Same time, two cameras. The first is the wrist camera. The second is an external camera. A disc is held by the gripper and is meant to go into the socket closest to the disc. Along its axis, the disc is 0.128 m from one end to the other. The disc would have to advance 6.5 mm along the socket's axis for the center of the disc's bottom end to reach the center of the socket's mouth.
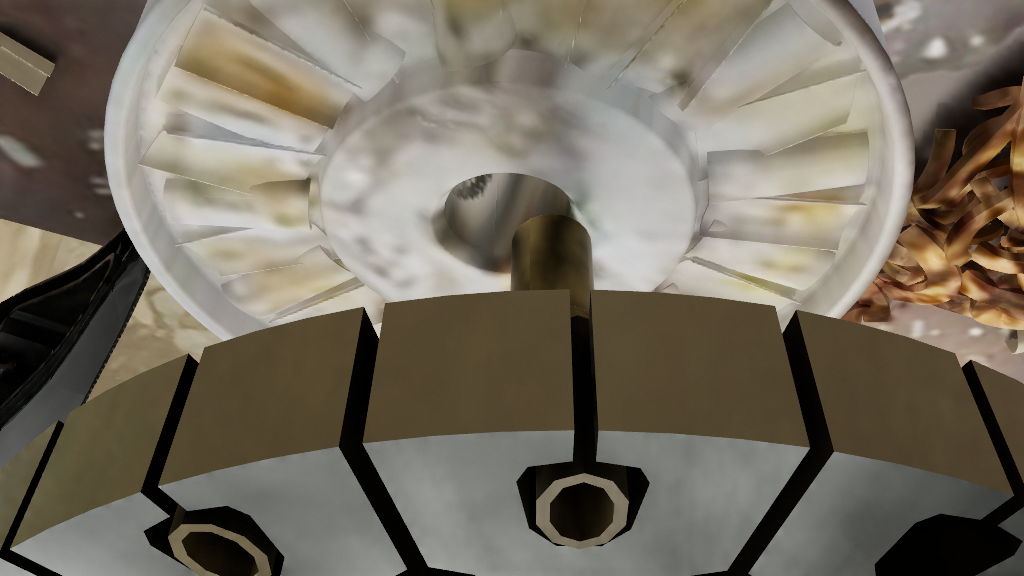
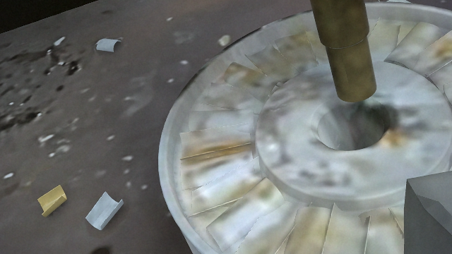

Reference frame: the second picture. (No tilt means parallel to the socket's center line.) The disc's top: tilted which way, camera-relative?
Away from the camera.

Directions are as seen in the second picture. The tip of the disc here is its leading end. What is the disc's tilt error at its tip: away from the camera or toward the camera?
The tip is off by 7° toward the camera.

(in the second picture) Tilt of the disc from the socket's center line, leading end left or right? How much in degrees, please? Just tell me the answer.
6 deg right

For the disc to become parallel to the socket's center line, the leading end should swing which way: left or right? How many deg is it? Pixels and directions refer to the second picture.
6 deg left

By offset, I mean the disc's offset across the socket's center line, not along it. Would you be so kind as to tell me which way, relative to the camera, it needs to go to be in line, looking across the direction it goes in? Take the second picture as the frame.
Toward the camera

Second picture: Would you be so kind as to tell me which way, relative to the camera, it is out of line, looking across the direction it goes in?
Away from the camera
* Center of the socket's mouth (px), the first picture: (507, 226)
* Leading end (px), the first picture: (551, 244)
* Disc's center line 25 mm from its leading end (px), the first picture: (553, 354)
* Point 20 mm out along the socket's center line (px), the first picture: (503, 320)
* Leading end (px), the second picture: (356, 90)
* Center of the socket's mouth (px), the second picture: (349, 121)
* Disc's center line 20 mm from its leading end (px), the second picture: (345, 39)
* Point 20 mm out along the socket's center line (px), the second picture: (344, 76)
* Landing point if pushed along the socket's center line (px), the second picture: (357, 104)
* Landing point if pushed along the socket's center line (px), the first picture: (551, 214)
